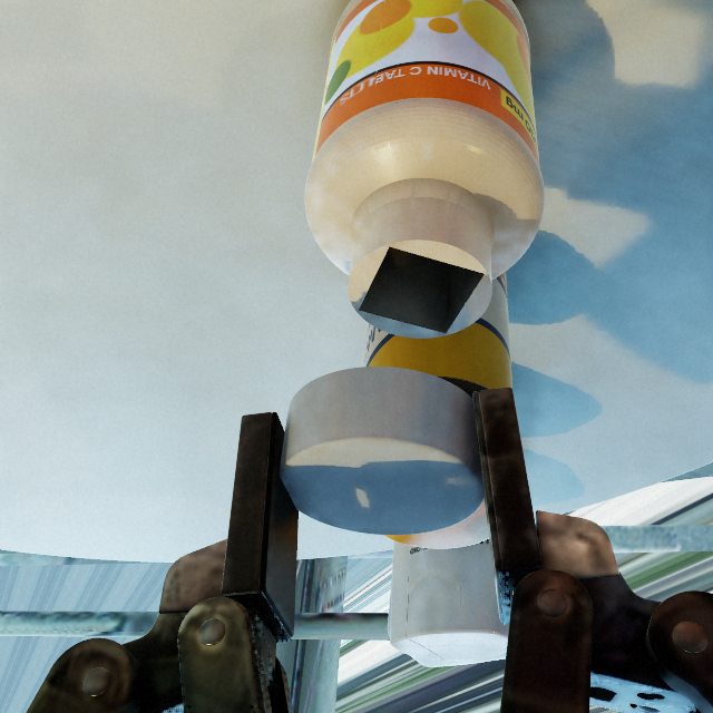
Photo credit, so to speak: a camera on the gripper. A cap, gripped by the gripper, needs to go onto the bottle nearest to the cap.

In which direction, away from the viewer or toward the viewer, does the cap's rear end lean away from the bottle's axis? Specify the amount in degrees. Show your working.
Leading end at x=384, y=423
10 mm back along its center line: x=382, y=467
If it were straight, that would be at x=382, y=466
The difference has a component of 0.7 px away from the viewer
At about 2.61 px/mm, that's 0.7 / 2.61 = 0.3 mm
Its rear end leans asin(0.3 / 10) = 2° that way, so its leading end points toward the viewer
So: Away, 2°
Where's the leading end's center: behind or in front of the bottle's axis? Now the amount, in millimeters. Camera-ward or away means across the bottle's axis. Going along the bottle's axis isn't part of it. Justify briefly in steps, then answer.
Leading end at x=384, y=423, bottle at x=419, y=292
Gap along the axis ≈ 28.7 mm
Pushed straight on, it lands at x=392, y=316
Its miss has a component of 24.7 px away from the viewer
Scale that way ≈ 3.04 px/mm
Offset = 24.7 / 3.04 = 8.1 mm
So: Behind, 8.1 mm
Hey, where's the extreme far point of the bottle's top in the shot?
x=415, y=338
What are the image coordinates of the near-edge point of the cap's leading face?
x=386, y=366
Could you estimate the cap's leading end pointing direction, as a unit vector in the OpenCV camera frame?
[0.07, -0.80, 0.59]
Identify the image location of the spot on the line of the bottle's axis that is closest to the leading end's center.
x=414, y=402
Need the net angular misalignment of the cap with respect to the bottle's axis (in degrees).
2°
